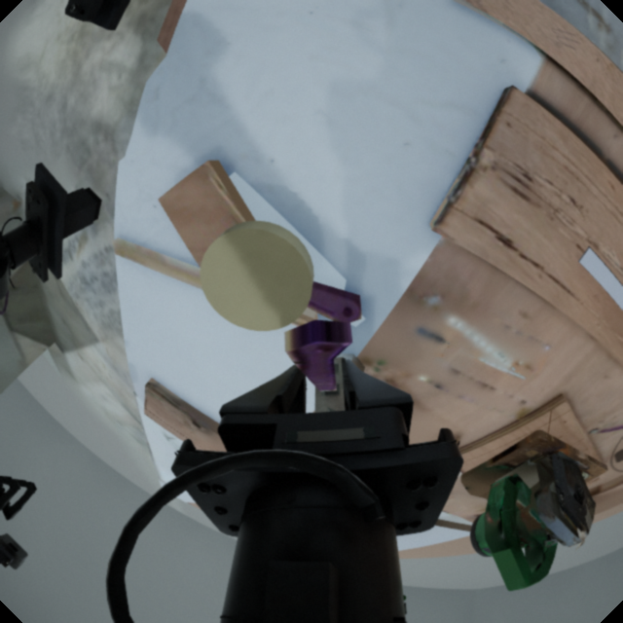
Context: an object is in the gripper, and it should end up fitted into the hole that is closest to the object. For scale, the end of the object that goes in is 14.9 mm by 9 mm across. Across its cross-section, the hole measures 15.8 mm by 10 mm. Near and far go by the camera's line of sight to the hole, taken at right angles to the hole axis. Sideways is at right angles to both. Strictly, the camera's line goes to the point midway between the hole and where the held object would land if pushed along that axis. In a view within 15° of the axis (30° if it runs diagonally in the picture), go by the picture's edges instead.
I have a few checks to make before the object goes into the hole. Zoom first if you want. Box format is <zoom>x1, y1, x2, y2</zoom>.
<zoom>270, 320, 370, 420</zoom>
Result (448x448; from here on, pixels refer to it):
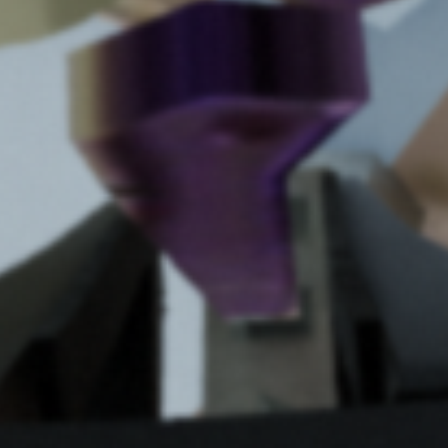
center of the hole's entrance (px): (270, 314)
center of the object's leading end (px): (261, 296)
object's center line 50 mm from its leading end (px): (236, 241)
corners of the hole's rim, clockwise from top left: (230, 292), (311, 286), (312, 335), (230, 341)
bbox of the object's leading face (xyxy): [223, 270, 299, 322]
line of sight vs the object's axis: 11 deg
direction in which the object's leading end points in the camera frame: [0.13, 0.41, 0.90]
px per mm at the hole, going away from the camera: 4.8
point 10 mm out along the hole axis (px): (262, 295)
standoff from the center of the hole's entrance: 6.0 mm
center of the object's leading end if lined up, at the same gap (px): (265, 302)
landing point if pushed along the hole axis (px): (266, 307)
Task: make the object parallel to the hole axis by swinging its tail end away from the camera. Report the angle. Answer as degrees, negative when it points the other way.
13
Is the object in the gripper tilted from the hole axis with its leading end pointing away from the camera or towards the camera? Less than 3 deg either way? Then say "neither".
away
